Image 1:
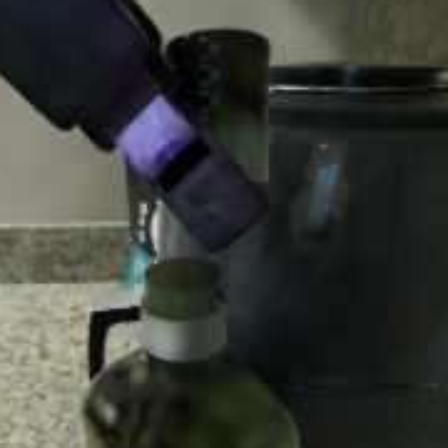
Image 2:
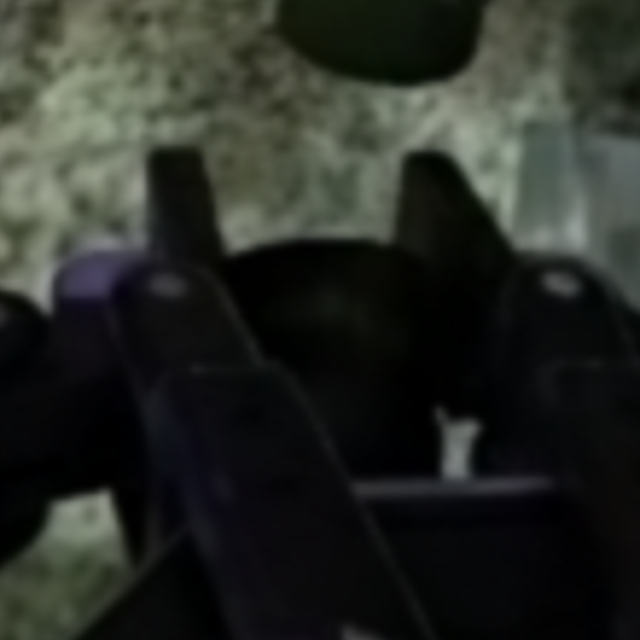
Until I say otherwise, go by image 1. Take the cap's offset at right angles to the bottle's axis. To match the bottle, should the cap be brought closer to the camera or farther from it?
Farther

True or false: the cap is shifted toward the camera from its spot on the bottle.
True

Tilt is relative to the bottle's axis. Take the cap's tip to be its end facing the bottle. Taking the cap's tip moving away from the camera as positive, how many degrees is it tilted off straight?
-14.3°

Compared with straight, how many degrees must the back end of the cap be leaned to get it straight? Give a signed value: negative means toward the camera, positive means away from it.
-14.3°

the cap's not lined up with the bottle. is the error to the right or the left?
to the right

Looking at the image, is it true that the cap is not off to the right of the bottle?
No

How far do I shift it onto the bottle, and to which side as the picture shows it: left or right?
11.2 mm to the left
